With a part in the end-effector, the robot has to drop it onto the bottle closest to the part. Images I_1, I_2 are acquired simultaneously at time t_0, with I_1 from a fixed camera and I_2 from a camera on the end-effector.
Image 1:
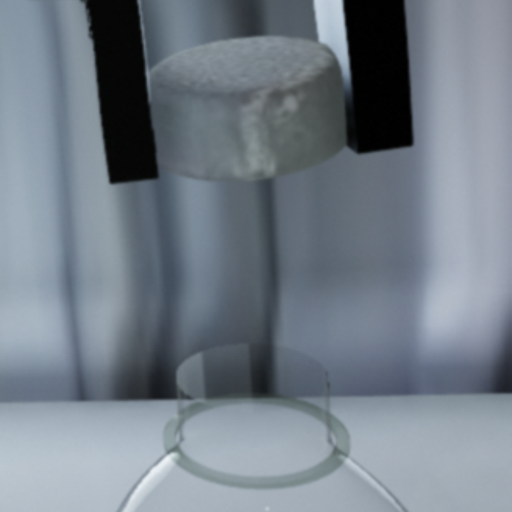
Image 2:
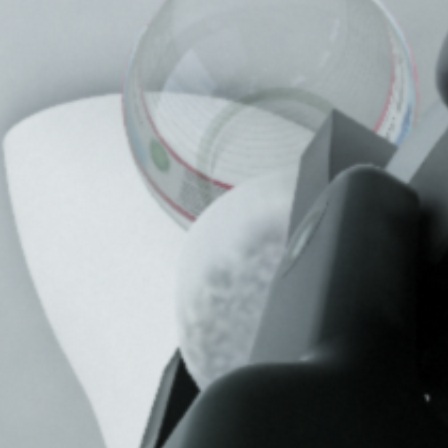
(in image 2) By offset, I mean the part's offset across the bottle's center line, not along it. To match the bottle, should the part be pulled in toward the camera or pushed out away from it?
Pushed out
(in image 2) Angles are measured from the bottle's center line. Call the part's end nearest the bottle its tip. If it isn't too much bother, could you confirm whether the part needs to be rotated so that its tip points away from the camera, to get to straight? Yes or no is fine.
Yes
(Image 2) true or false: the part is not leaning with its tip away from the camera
true
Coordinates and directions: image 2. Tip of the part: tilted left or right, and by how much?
Left by 4°
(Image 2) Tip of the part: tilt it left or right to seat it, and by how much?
Right by 4°
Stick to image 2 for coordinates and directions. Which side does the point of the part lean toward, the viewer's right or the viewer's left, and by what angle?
The viewer's left, 4°
